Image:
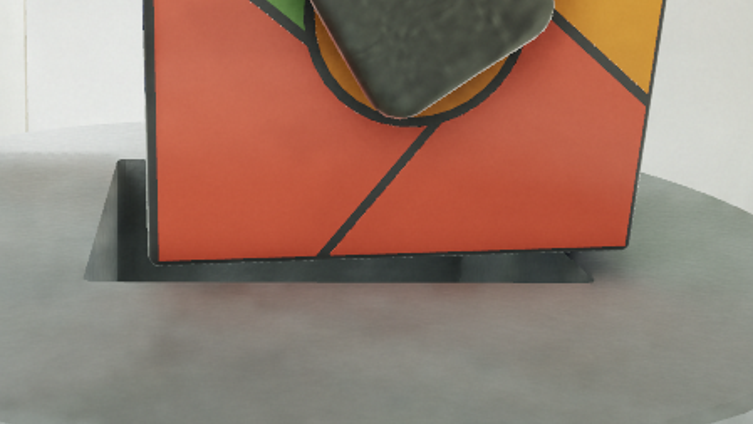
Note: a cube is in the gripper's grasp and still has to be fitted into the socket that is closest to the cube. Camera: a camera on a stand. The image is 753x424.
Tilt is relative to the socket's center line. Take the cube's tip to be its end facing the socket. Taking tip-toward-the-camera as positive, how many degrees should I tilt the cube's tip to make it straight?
6.0 degrees
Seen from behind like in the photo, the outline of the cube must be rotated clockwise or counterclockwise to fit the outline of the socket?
clockwise
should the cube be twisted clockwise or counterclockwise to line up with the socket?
clockwise
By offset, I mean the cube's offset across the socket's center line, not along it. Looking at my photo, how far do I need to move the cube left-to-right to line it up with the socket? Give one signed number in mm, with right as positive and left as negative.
-4.9 mm
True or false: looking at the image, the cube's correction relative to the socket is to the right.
False
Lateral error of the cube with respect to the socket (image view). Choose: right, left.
Right
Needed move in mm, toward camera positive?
1.9 mm
